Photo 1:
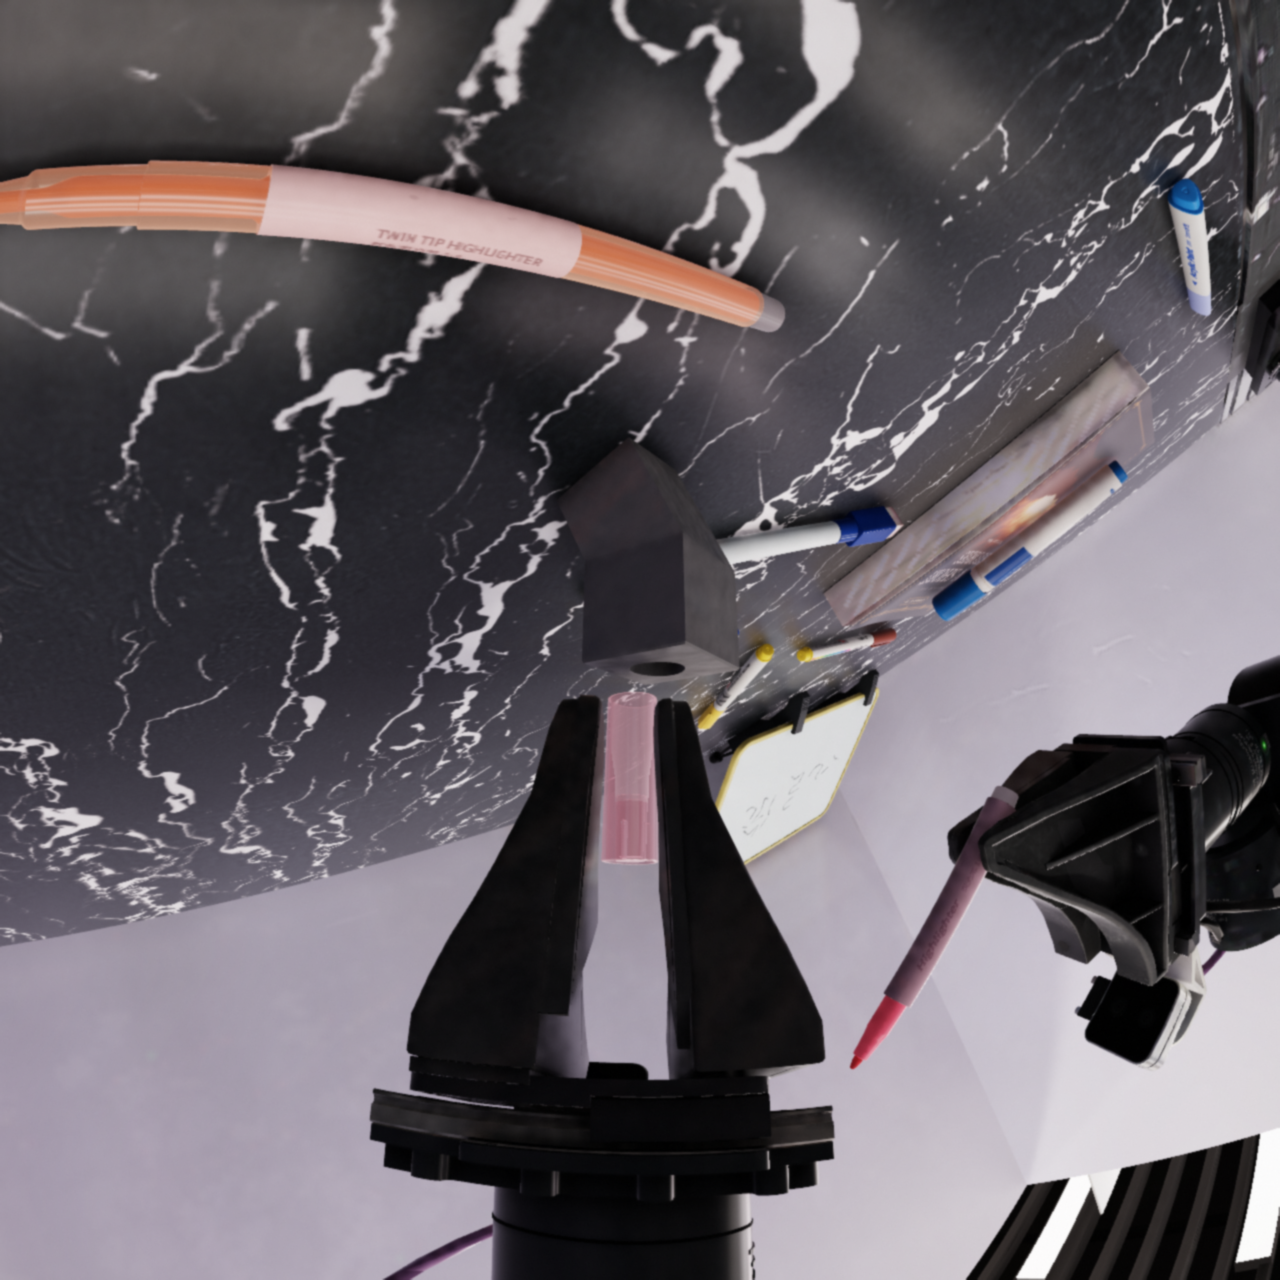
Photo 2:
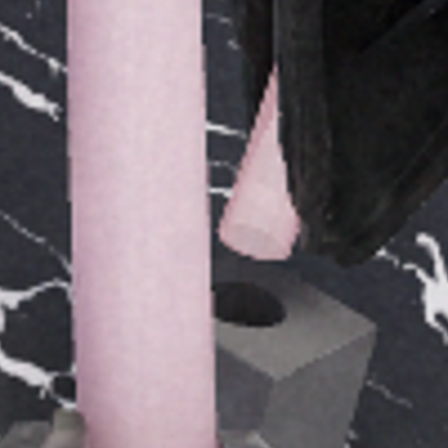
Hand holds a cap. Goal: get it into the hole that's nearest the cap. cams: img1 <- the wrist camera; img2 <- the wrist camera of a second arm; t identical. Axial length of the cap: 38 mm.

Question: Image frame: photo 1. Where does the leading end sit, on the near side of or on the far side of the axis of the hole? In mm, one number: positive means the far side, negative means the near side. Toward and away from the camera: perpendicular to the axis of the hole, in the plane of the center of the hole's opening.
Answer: -1.8

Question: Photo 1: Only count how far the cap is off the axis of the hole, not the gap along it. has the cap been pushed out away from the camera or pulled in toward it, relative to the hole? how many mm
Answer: pulled in toward the camera, 1.8 mm

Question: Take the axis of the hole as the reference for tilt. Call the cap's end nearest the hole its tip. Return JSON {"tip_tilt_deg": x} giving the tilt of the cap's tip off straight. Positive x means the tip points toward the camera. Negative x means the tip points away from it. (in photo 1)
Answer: {"tip_tilt_deg": -7}

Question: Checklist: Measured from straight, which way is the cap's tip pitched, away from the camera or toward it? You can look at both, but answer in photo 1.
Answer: The tip is pitched 7° away from the camera.

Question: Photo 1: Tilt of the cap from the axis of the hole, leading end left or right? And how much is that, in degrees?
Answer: Right, 1°

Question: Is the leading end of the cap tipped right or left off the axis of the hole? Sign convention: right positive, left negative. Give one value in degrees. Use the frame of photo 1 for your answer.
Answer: 1
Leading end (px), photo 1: (633, 699)
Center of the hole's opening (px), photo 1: (657, 669)
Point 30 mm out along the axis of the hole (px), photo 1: (658, 792)
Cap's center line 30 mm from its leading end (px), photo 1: (631, 825)
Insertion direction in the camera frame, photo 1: [0.00, -0.95, 0.30]
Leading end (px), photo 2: (253, 241)
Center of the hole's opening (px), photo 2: (243, 304)
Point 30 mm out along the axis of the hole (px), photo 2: (283, 134)
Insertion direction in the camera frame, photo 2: [-0.18, 0.86, 0.48]
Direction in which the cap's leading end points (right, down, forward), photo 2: [-0.30, 0.85, 0.43]
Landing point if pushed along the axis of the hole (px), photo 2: (243, 284)
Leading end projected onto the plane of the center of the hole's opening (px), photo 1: (633, 667)

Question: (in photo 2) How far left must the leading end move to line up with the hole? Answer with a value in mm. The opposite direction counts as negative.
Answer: -0.7
